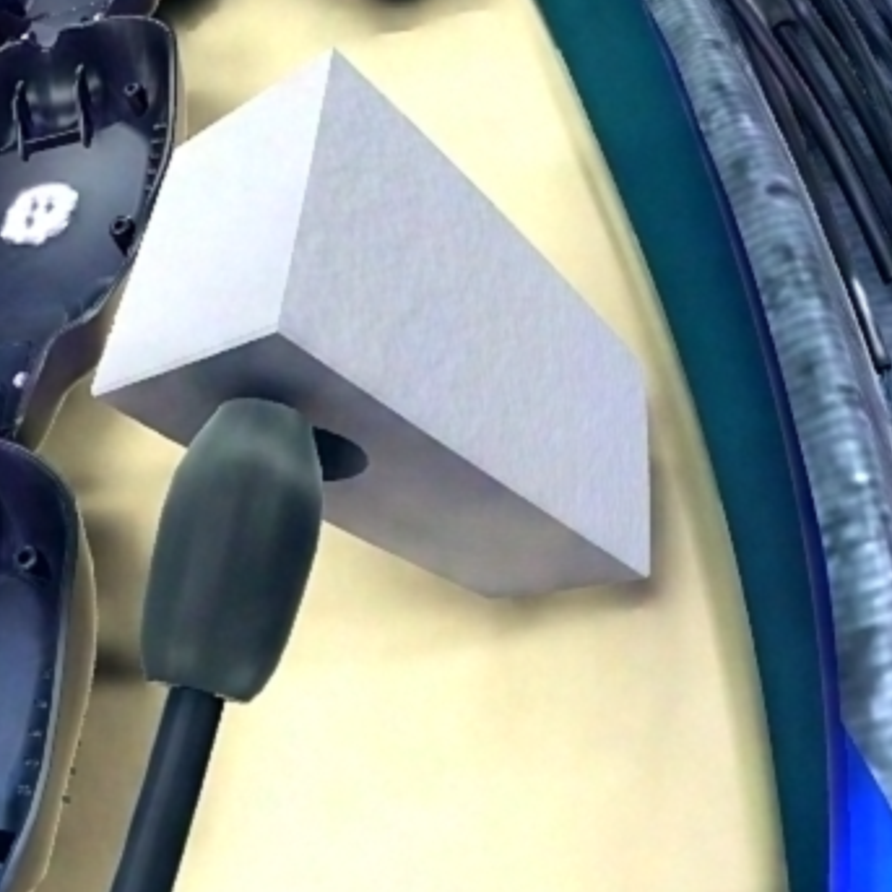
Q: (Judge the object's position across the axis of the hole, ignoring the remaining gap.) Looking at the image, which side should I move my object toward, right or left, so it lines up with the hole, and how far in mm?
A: Right, 4.0 mm

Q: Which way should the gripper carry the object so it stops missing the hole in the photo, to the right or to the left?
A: It should carry it to the right.

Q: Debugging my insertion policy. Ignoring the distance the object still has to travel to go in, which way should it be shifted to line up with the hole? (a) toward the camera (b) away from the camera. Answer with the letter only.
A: b
